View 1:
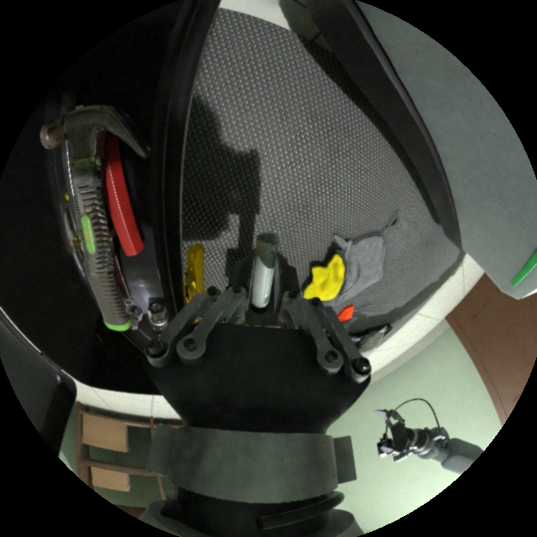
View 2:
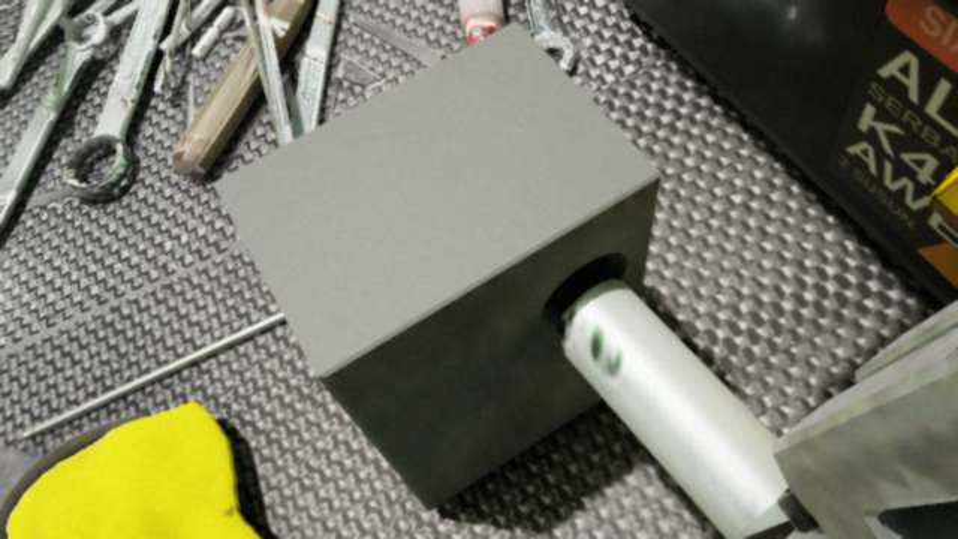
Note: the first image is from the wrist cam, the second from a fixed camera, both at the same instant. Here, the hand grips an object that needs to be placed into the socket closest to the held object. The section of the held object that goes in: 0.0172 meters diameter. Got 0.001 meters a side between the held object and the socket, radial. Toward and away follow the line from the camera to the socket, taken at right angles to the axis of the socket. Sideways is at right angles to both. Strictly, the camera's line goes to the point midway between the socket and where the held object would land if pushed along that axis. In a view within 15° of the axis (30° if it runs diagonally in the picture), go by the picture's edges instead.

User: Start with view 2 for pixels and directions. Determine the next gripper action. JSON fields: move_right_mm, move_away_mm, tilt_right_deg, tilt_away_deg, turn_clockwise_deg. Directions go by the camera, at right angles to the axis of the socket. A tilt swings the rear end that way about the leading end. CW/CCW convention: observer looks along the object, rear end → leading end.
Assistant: {"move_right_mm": 2.2, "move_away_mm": -4.5, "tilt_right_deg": -5, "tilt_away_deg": -3, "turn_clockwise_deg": 0}

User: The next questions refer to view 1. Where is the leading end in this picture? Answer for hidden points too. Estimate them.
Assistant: [259, 301]

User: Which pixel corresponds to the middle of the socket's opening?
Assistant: [259, 306]

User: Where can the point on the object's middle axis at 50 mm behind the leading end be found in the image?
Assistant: [265, 261]

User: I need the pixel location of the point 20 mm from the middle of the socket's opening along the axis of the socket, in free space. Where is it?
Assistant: [262, 292]

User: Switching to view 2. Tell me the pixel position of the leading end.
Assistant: [586, 310]

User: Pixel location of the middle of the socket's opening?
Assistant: [585, 289]

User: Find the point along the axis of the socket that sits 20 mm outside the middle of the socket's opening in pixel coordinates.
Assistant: [653, 375]

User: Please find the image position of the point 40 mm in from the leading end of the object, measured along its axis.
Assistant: [745, 480]

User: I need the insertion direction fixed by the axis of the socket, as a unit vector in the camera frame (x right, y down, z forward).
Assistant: [-0.52, -0.72, 0.46]

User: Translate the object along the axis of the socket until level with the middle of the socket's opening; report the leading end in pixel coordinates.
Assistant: [581, 303]

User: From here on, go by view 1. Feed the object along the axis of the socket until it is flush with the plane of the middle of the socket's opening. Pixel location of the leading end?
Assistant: [259, 302]
